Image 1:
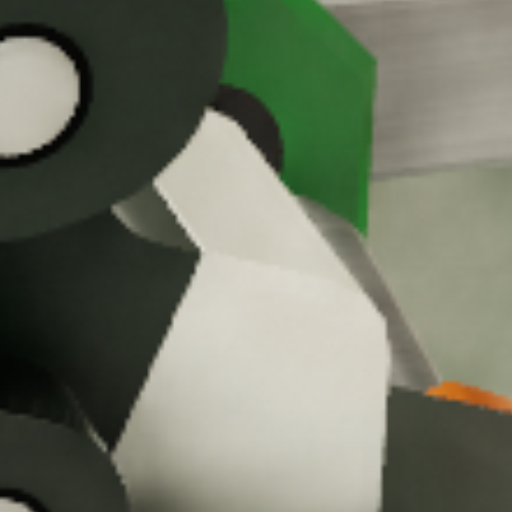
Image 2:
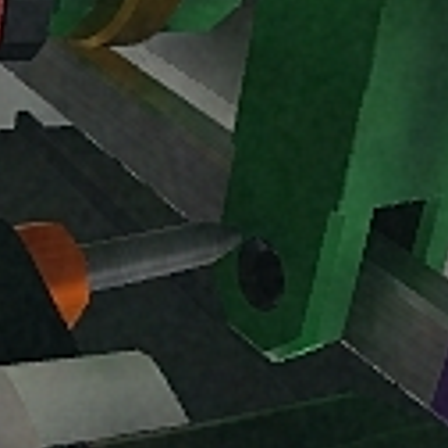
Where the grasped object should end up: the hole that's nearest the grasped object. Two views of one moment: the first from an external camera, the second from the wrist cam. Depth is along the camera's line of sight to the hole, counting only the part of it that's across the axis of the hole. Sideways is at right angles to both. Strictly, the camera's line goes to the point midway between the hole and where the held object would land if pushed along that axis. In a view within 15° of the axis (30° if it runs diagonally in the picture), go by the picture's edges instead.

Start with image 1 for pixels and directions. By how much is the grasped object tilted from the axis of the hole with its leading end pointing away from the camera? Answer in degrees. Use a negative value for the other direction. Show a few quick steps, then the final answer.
Leading end at x=294, y=215
10 mm back along its center line: x=335, y=291
If it were straight, that would be at x=360, y=280
The difference has a component of 8.8 px closer to the camera
At about 13.93 px/mm, that's 8.8 / 13.93 = 0.6 mm
Its tail end leans asin(0.6 / 10) = 3° that way, so its leading end points farther from the camera
Final answer: 3
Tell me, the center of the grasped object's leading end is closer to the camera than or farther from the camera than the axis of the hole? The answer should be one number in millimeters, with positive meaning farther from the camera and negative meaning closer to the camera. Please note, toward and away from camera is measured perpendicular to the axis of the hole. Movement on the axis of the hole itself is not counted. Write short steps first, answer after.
Image 1: leading end at x=294, y=215, hole at x=203, y=166
Image 2: leading end at x=234, y=235, hole at x=260, y=274
Let g be the gap along the axis, d the offset away from image 1's camera, and s the offset downward in image 1
s ≈ -1.8 mm
In image 1 it looks 6.1 mm out along the axis: 0.52 g + 0.85 d + 0.01 s = 6.1
In image 2 it looks 2.5 mm out along the axis: 0.79 g + 0.08 d - 0.61 s = 2.5
Solving: g = 1.1 mm, d = 6.5 mm
Final answer: 6.5
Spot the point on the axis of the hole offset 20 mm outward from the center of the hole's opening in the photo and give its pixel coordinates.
x=335, y=299
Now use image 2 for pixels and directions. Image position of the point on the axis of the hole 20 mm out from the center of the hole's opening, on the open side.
x=142, y=297
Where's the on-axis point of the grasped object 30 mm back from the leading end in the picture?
x=73, y=271
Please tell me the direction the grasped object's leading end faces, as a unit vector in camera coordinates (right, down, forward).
[0.71, 0.01, 0.70]
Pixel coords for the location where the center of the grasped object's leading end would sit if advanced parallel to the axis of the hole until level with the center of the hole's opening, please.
x=240, y=234
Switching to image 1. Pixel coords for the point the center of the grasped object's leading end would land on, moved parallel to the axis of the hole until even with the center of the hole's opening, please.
x=287, y=208
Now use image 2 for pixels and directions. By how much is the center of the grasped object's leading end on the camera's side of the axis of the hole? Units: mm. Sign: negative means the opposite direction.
-2.8
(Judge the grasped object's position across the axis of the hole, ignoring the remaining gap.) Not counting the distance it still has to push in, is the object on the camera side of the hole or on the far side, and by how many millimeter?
On the far side, 2.8 mm.
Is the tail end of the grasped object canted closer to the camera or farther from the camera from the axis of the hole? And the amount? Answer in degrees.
Closer, 9°
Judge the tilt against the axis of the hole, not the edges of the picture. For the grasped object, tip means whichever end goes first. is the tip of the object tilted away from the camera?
yes
